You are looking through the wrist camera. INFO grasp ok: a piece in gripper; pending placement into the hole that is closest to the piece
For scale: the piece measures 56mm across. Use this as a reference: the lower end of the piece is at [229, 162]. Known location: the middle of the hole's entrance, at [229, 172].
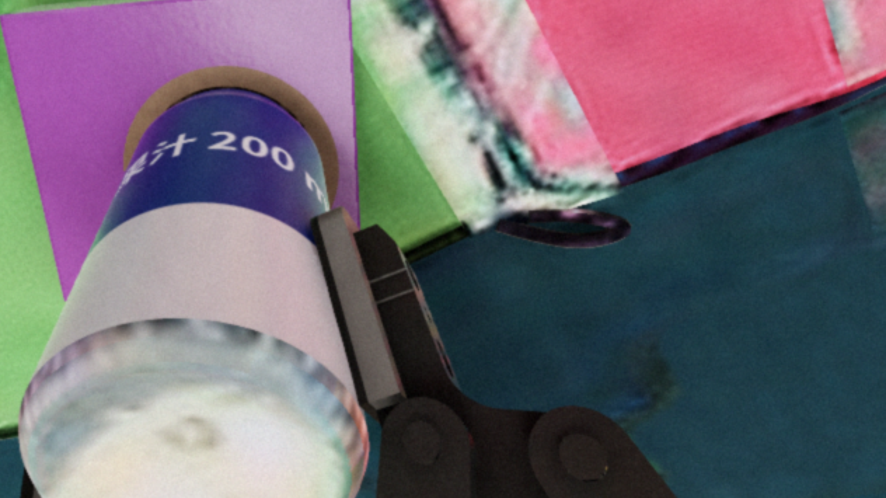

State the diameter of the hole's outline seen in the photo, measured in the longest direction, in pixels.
177 px
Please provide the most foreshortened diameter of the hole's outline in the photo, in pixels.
161 px
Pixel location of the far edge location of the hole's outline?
[205, 245]
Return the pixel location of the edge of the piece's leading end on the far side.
[209, 224]
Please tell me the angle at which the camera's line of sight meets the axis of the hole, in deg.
24.1°
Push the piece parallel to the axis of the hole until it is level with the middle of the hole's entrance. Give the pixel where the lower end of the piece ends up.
[233, 150]
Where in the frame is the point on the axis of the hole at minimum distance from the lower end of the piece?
[225, 184]
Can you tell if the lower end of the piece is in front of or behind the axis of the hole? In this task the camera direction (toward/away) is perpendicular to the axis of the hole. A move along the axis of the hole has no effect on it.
In front
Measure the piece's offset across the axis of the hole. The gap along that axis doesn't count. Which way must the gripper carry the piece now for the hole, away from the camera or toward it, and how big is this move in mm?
Away from the camera, 8 mm.
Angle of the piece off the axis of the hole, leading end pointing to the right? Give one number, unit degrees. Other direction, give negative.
-5.3
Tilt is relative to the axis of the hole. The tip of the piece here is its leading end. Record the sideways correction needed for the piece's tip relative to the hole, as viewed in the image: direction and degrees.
Right, 5.3°
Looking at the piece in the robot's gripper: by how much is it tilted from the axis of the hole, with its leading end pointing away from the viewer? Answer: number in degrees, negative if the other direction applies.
-5.8
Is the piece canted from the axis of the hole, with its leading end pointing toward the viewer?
Yes
